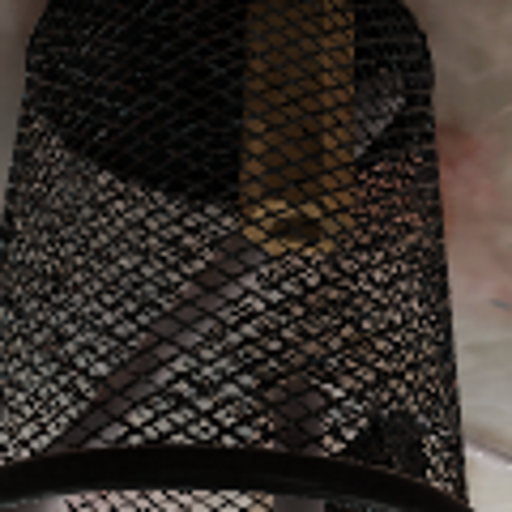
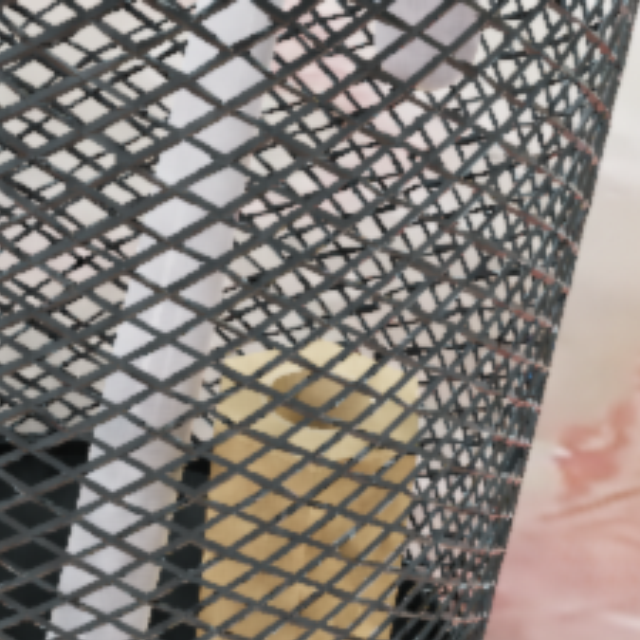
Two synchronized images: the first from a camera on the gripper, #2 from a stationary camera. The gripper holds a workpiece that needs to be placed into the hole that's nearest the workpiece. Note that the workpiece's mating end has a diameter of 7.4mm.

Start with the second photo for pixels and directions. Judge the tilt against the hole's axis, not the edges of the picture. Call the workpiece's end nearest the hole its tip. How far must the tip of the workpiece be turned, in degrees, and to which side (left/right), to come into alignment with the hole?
6 degrees, left
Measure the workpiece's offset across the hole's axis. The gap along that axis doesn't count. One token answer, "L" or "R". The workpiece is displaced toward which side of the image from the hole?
R
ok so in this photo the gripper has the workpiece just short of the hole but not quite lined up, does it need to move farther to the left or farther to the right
farther to the left
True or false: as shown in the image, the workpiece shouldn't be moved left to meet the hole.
False
